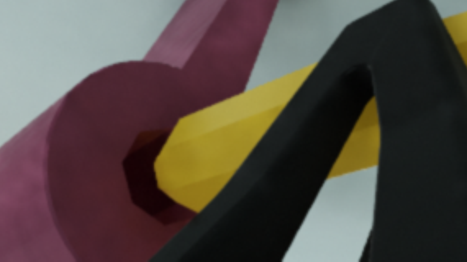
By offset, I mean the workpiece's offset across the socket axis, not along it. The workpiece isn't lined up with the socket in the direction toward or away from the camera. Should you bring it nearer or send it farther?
Nearer

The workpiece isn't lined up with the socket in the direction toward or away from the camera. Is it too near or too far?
Too far

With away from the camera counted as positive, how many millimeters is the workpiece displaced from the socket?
1.8 mm

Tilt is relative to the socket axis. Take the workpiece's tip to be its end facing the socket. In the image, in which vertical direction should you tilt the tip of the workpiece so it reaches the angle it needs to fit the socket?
Down

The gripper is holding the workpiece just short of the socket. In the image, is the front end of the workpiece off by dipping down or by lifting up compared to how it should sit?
up

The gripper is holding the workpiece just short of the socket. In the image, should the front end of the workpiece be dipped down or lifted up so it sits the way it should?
down
